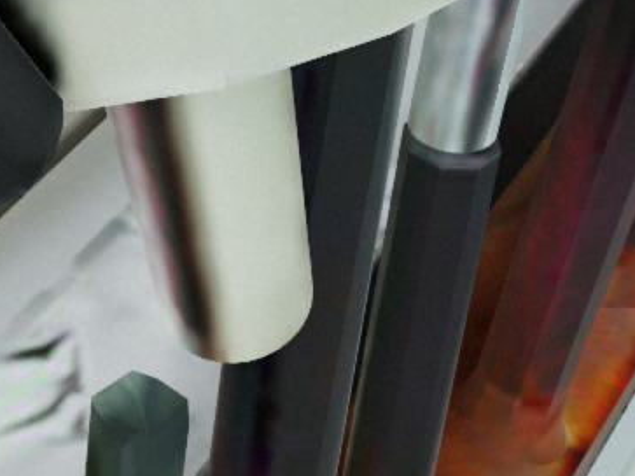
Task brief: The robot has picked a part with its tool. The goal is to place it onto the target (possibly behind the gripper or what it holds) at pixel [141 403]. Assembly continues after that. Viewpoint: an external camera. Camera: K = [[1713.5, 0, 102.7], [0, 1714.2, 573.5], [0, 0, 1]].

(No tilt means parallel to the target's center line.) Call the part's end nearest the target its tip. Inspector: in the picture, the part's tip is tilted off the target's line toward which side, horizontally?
Right
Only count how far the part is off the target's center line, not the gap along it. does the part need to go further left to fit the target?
yes
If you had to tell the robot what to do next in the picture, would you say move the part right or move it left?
I'd say move it left.
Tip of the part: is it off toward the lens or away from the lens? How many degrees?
Away from the lens, 19.4°
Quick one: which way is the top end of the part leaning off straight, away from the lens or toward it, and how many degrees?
Toward the lens, 19.4°
